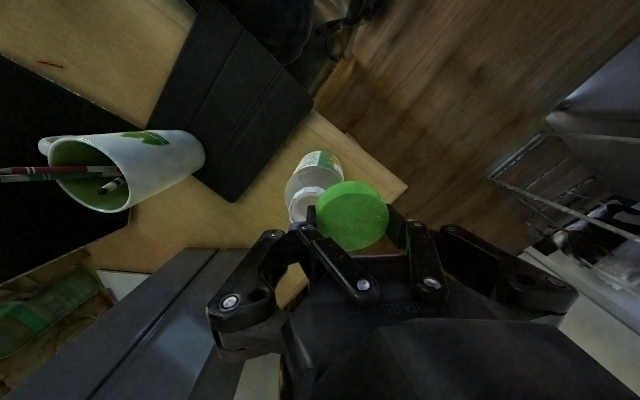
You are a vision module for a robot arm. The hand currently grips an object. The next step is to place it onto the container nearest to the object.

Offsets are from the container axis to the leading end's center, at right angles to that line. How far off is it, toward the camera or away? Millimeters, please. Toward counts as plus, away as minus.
+22 mm
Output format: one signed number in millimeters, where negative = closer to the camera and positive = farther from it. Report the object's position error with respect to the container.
-22
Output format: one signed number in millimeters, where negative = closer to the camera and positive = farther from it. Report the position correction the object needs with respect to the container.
22
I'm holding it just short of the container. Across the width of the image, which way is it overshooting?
To the right.
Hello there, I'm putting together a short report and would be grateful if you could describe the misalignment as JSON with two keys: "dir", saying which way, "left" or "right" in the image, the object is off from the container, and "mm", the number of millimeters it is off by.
{"dir": "right", "mm": 35}
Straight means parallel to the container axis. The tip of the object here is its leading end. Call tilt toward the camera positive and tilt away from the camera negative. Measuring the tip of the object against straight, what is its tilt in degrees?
+6.9°
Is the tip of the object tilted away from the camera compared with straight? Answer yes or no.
no
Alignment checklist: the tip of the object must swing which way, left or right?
right
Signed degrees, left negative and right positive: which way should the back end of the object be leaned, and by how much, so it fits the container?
-6.0°
